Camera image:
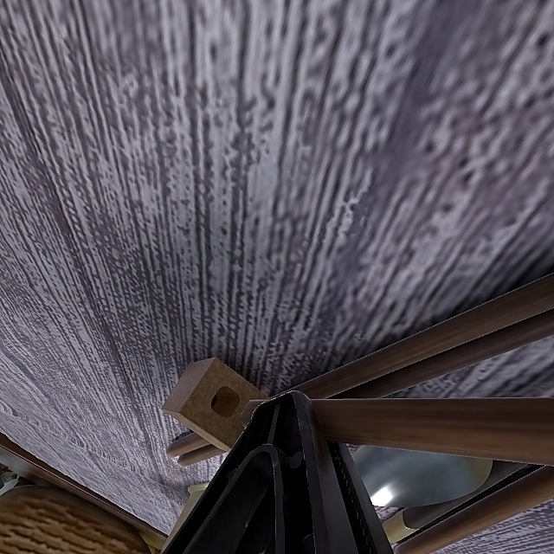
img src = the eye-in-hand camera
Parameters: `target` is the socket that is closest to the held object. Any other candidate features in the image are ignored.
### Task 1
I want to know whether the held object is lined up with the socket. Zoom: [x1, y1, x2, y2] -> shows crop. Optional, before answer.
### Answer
[200, 360, 300, 460]
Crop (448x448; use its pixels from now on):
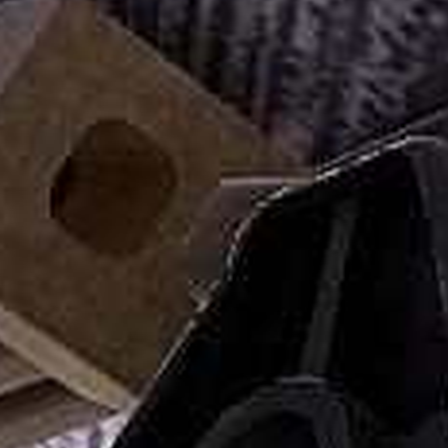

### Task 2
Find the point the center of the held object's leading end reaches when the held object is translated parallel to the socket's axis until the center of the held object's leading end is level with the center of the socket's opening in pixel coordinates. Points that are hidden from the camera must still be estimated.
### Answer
(104, 233)

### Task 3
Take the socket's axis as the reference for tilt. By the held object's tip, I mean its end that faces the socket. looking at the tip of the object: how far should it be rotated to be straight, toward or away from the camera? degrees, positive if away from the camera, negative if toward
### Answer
+11.5°

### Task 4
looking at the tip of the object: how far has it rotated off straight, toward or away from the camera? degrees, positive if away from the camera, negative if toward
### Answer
-11.5°

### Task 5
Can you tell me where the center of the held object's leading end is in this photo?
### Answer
(230, 252)

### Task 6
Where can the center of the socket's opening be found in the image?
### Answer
(115, 188)

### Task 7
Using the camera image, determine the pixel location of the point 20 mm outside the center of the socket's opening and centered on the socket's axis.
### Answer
(234, 198)

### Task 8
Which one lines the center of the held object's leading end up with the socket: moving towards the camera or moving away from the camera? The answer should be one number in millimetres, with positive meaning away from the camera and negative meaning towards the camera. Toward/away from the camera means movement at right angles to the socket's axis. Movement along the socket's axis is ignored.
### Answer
0.3

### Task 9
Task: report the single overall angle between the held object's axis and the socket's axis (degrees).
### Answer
11.8
